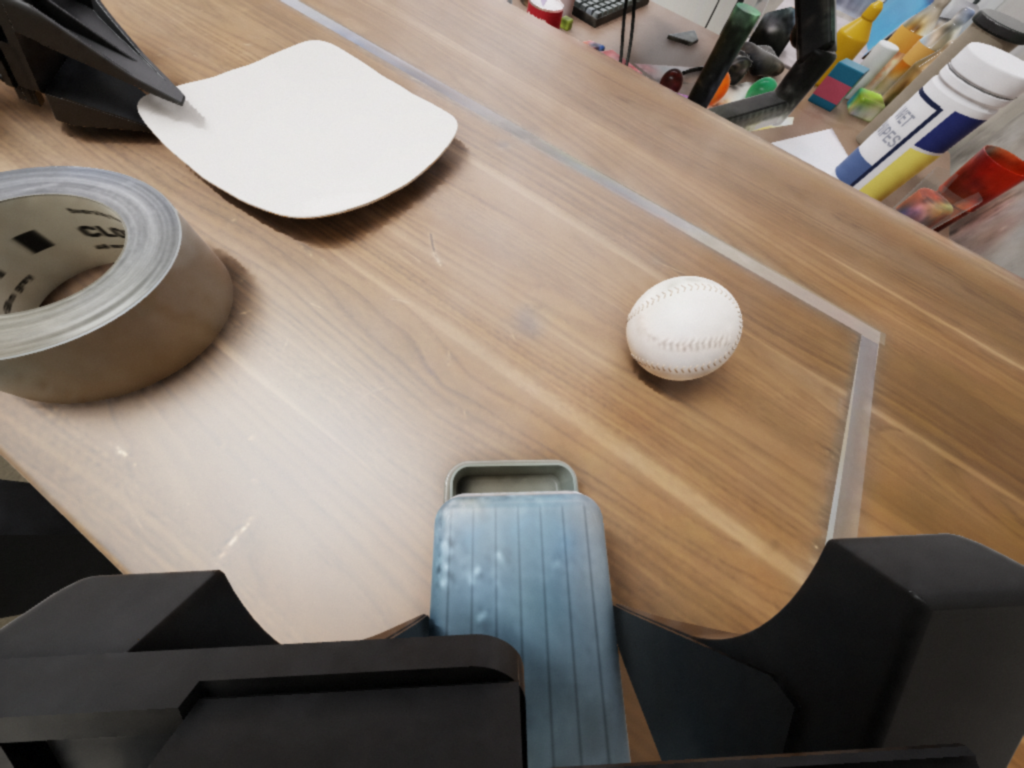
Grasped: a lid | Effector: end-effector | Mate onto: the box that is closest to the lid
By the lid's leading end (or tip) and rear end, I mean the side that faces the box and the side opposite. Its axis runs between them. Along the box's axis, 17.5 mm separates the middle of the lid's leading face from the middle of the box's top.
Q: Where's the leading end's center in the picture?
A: (521, 633)
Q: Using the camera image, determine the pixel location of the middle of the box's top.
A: (519, 574)
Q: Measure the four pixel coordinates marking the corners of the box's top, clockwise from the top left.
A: (450, 463), (574, 461), (604, 711), (441, 734)
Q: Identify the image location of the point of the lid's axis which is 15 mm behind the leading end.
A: (522, 646)
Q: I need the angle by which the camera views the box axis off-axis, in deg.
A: 11
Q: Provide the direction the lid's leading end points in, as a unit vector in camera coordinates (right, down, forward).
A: [0.00, 0.35, 0.94]
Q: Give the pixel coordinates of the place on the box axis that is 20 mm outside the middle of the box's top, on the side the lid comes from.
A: (526, 579)
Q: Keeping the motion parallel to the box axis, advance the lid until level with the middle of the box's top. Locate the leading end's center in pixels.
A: (515, 623)
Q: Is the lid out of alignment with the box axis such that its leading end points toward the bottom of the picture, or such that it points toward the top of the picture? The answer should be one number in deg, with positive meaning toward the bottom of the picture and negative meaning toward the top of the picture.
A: -4
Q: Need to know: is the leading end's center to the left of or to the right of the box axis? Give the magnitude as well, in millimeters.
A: 2 mm left
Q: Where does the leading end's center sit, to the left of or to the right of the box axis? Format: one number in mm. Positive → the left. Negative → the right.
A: 2
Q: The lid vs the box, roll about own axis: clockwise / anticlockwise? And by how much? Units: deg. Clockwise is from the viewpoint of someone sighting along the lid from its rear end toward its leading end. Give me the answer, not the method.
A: 1 degree clockwise
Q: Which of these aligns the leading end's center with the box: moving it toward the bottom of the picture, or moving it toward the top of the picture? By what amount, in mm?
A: 21 mm up
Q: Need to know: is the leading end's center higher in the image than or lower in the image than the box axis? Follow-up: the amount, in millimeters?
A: 21 mm lower
